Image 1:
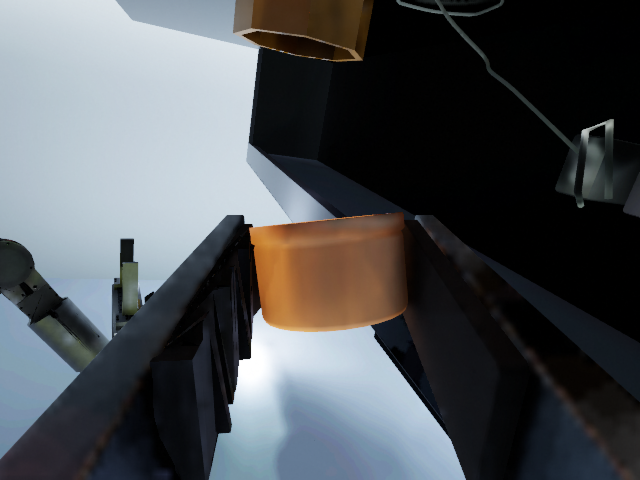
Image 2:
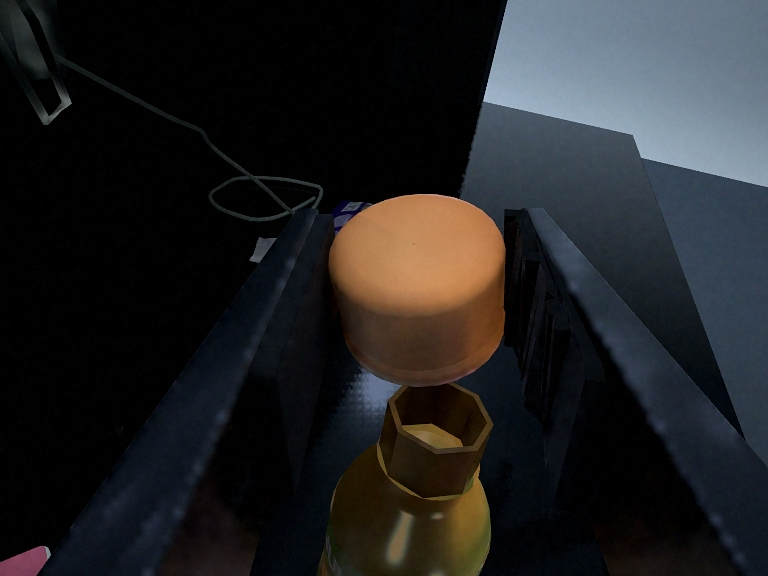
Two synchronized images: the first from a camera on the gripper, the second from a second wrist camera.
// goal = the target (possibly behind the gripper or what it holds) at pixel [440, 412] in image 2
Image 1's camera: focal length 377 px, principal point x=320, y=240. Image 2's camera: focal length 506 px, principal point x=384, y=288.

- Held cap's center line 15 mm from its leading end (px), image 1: x=333, y=292
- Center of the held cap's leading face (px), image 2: x=422, y=318
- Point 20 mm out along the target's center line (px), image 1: x=284, y=150
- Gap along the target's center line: 31.4 mm
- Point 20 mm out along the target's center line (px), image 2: x=459, y=346
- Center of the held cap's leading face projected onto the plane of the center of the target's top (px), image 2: x=396, y=431
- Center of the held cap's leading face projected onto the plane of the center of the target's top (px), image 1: x=356, y=51
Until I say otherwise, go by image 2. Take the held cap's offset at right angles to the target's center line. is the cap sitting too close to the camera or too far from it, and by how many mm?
too close to the camera, 10.1 mm
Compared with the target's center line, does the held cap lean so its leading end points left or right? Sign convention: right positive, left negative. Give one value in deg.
12
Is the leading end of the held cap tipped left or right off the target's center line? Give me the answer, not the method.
Right
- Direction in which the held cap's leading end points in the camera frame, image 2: [0.13, 0.69, 0.72]
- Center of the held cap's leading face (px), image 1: x=325, y=219
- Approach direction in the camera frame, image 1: [0.17, -0.93, -0.32]
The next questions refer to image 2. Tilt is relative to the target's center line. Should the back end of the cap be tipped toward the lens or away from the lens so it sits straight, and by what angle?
Away from the lens, 19°
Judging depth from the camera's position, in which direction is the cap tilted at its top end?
Toward the camera's position
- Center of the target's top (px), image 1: x=299, y=47
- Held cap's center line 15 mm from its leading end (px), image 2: x=416, y=262
